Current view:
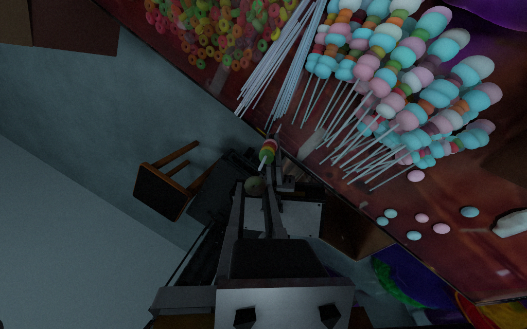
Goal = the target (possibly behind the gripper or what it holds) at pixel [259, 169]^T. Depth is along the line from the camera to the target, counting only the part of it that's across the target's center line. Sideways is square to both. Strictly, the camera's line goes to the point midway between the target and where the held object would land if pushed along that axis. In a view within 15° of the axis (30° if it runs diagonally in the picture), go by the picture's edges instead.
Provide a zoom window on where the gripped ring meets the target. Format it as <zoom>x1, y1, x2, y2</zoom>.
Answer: <zoom>190, 120, 290, 220</zoom>
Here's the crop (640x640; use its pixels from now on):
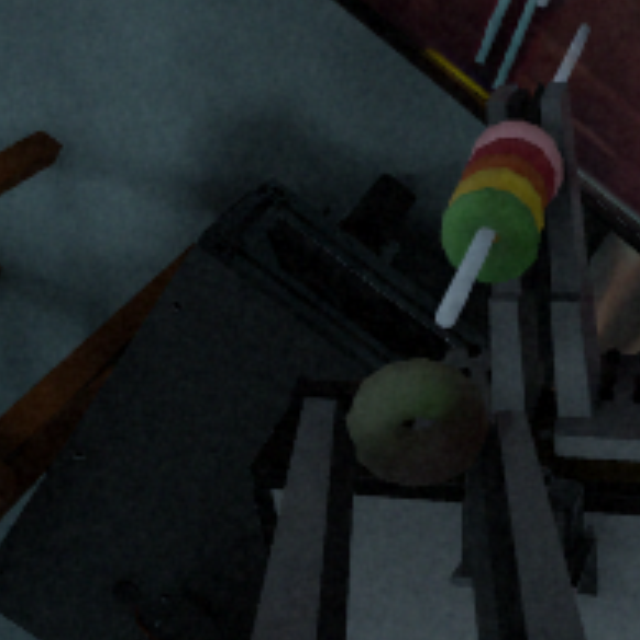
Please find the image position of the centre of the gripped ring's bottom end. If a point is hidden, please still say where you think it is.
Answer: (417, 404)
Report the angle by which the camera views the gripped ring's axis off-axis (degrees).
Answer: 39°
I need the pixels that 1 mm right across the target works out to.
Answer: 6.6
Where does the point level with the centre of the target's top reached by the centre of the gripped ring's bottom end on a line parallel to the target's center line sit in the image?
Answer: (458, 321)
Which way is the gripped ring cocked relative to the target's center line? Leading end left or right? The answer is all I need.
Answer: left
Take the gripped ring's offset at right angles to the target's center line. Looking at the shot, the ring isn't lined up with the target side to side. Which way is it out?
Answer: Right
